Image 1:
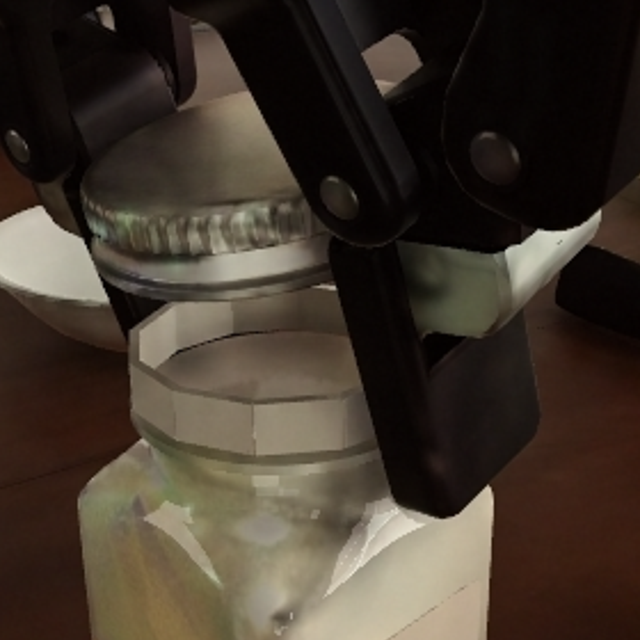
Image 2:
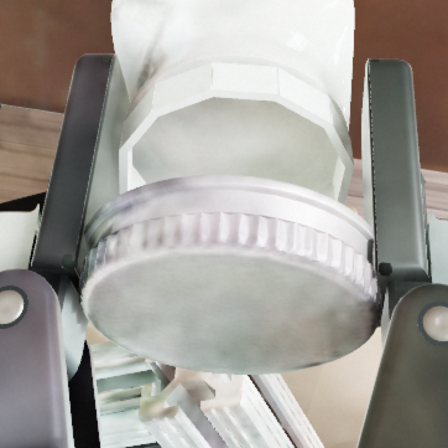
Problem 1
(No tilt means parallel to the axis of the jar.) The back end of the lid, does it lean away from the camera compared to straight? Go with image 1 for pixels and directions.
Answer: No
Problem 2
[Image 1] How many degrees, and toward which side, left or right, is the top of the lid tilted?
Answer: 9 degrees, left
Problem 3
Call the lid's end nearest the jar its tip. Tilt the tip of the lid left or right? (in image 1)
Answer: Left
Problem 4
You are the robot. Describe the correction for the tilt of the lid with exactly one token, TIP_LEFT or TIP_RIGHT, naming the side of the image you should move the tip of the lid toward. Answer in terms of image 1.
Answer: TIP_LEFT
